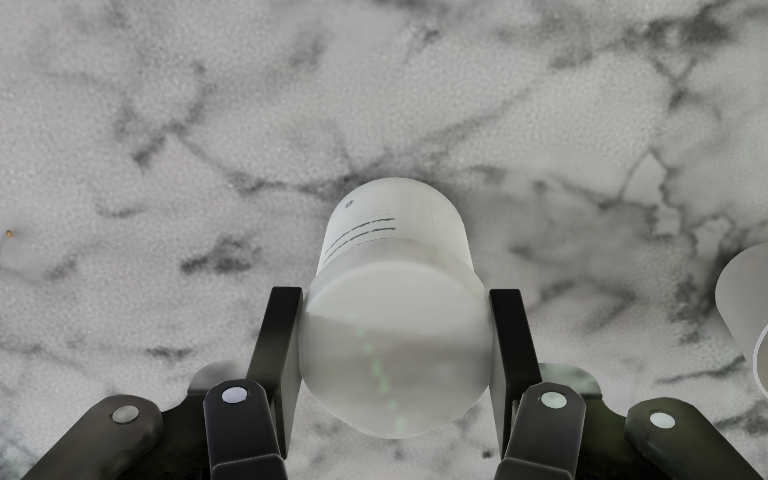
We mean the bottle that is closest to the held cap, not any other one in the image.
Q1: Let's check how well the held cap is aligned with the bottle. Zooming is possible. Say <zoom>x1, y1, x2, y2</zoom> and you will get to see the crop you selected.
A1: <zoom>190, 30, 640, 480</zoom>
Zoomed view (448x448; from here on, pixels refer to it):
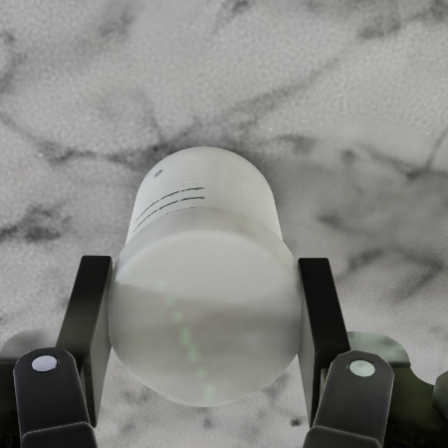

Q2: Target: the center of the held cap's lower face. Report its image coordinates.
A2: (205, 293)

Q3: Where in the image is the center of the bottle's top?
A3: (202, 343)

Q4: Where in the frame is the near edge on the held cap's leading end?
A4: (207, 205)

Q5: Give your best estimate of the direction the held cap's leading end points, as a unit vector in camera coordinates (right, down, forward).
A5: [0.03, -0.39, 0.92]

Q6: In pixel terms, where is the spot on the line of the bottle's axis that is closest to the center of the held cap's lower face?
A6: (202, 360)

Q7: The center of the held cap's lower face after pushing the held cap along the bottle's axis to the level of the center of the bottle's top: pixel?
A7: (206, 278)

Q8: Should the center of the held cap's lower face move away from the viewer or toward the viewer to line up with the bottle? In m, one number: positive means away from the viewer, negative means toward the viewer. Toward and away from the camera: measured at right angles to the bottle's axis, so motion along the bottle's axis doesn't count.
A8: 0.0193

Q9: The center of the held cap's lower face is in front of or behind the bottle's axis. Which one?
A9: In front

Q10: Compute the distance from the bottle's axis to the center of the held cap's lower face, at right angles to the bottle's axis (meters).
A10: 0.0193
